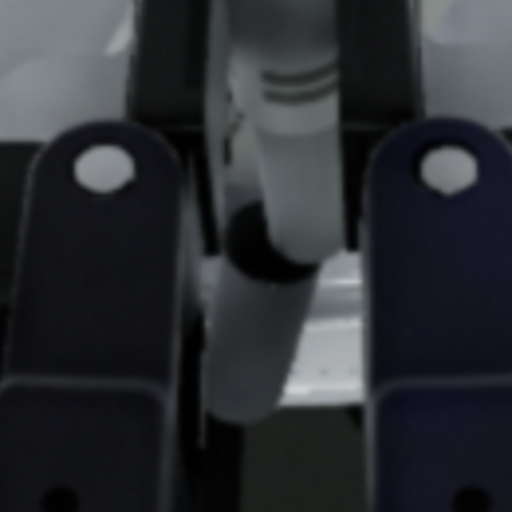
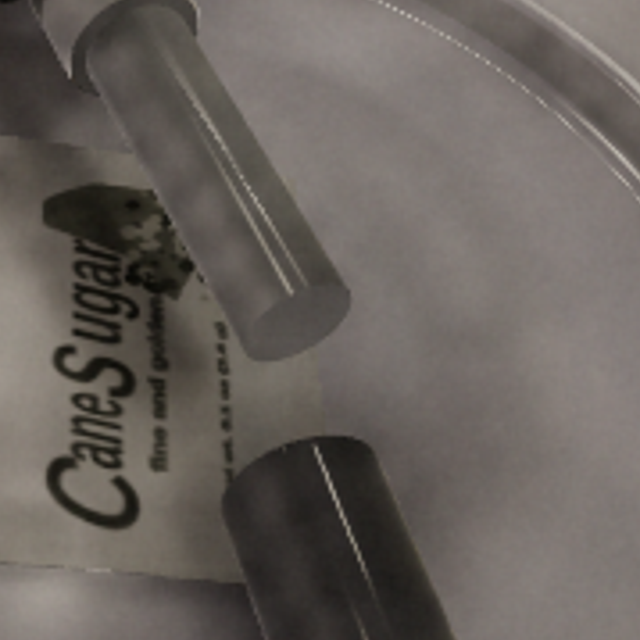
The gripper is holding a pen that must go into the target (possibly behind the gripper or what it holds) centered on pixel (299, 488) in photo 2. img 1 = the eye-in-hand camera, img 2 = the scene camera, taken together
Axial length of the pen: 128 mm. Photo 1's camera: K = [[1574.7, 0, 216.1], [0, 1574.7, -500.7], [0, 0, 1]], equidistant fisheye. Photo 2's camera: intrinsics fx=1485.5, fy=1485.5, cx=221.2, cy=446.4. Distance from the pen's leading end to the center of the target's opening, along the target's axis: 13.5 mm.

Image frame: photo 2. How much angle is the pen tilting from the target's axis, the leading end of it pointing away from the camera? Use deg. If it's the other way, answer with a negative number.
10.0
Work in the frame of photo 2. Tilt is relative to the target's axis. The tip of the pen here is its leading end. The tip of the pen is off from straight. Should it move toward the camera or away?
toward
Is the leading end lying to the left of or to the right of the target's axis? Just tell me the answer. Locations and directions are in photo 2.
right
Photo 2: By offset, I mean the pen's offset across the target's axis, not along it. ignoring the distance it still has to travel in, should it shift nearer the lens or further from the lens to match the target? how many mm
further from the lens, 3.9 mm
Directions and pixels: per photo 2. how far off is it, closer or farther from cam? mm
closer, 3.9 mm
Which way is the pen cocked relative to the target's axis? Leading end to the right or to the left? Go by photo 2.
right
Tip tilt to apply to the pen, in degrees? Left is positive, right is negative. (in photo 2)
+6.4°
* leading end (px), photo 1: [310, 226]
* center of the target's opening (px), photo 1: [275, 241]
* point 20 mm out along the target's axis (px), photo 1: [294, 160]
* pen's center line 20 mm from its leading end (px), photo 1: [303, 151]
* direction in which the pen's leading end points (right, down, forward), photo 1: [0.09, 0.80, 0.59]
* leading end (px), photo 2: [298, 324]
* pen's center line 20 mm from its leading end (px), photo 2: [203, 162]
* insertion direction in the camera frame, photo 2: [0.28, 0.77, -0.57]
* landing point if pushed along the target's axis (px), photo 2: [348, 441]
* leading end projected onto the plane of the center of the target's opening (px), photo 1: [296, 278]
